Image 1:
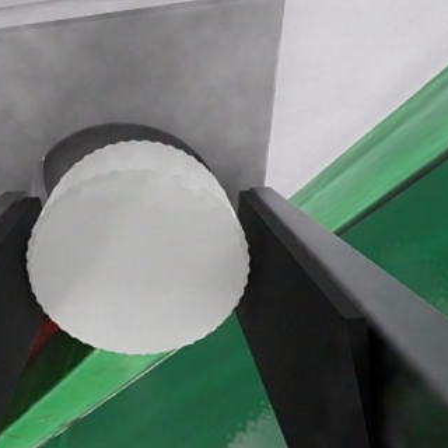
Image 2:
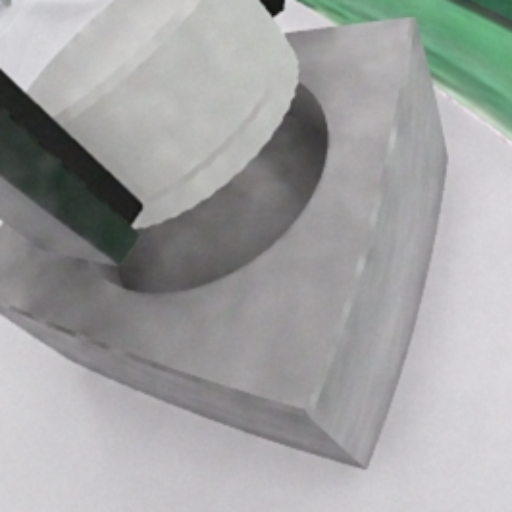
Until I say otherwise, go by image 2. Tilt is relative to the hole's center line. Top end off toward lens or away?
away
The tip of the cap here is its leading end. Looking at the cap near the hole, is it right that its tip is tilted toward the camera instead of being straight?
Yes
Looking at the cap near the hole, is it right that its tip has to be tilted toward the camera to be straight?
No
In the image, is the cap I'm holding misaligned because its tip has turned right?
Yes
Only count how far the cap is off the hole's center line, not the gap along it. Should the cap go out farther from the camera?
No
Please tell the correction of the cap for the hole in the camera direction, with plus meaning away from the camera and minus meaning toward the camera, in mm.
-1.8 mm
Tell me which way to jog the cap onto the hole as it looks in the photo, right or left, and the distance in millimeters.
Left, 3.0 millimeters
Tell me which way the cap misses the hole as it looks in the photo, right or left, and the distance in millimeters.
Right, 3.0 millimeters
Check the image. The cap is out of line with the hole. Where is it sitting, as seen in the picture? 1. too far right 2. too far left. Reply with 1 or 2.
1
